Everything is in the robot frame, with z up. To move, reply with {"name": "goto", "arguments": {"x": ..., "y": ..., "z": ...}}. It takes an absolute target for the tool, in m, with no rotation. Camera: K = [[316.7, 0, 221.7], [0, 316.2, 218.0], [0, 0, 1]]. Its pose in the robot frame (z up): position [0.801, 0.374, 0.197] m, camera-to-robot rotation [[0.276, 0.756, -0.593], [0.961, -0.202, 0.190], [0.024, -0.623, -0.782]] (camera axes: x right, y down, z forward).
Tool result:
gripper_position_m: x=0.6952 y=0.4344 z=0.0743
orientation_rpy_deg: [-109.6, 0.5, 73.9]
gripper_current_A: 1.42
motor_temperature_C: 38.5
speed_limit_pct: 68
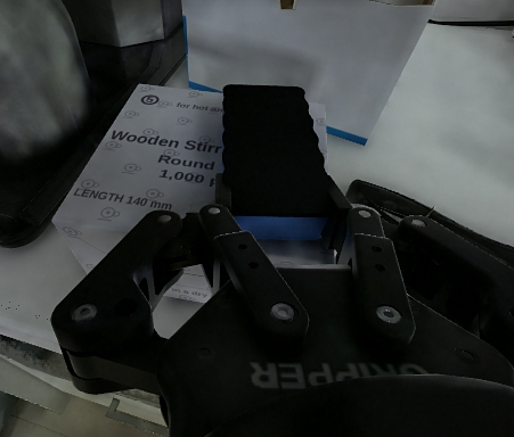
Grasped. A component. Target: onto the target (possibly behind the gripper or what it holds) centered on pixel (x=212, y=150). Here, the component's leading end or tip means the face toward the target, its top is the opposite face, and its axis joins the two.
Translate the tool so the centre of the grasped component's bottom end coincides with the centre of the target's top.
{"name": "goto", "arguments": {"x": 0.6710, "y": 0.4085, "z": 0.0725}}
